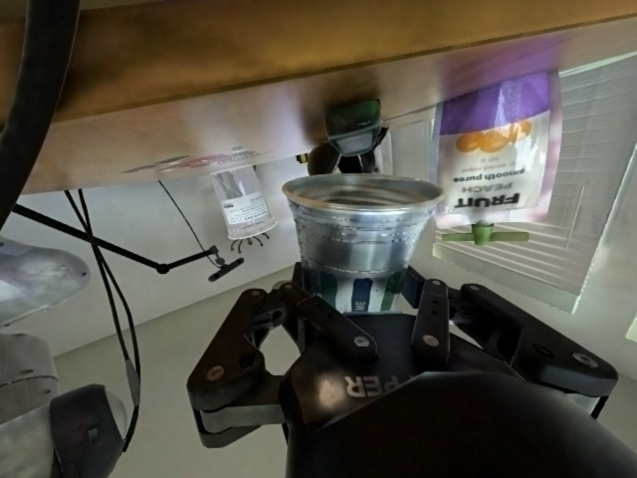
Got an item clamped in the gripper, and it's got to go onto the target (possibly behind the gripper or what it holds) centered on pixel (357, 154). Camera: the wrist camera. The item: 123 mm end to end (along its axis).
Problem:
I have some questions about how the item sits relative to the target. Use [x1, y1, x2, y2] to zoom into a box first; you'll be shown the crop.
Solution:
[230, 80, 470, 320]
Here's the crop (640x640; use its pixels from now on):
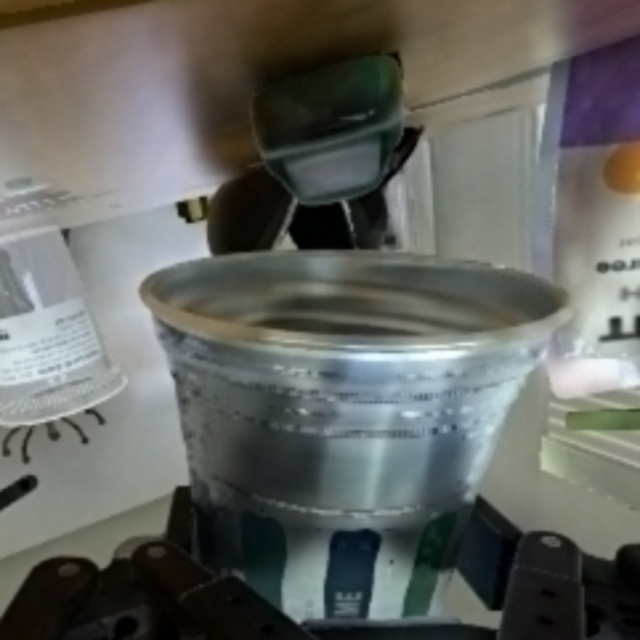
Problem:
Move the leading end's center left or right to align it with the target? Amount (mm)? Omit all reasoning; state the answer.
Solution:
Right, 1.8 mm
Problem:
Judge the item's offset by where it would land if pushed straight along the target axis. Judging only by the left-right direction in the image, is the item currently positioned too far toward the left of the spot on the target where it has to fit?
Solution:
Yes
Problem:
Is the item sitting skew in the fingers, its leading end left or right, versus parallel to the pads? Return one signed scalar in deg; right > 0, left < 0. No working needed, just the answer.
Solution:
0
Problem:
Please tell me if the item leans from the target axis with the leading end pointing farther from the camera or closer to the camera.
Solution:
Closer
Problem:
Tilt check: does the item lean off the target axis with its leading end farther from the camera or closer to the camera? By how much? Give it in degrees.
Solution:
Closer, 2°
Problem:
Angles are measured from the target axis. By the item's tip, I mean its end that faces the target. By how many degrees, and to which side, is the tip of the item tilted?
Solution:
13° to the right
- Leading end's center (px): (342, 277)
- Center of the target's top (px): (340, 198)
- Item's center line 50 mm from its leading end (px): (326, 458)
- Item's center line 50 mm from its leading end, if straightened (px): (368, 460)
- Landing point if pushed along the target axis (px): (332, 200)
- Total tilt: 13°
